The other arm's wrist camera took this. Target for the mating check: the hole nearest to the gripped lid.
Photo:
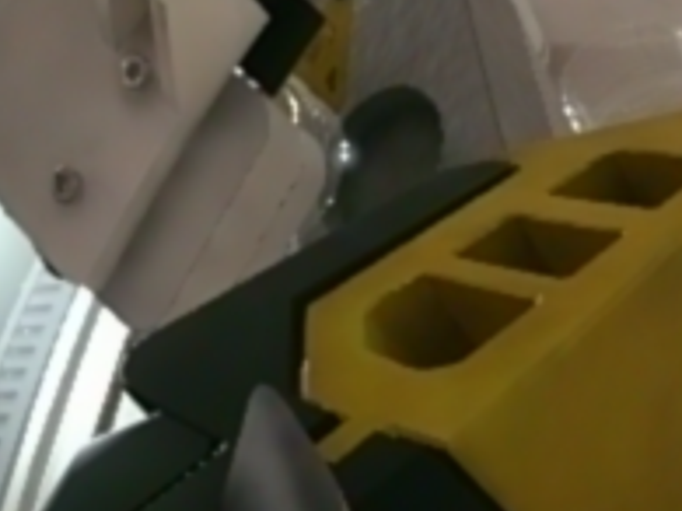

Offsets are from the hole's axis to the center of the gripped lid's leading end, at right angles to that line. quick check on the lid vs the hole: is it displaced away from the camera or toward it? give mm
away from the camera, 23.8 mm
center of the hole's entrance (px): (377, 163)
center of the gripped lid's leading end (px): (291, 175)
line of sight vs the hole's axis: 52.5°
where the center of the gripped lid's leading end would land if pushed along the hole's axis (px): (299, 181)
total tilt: 1.9°
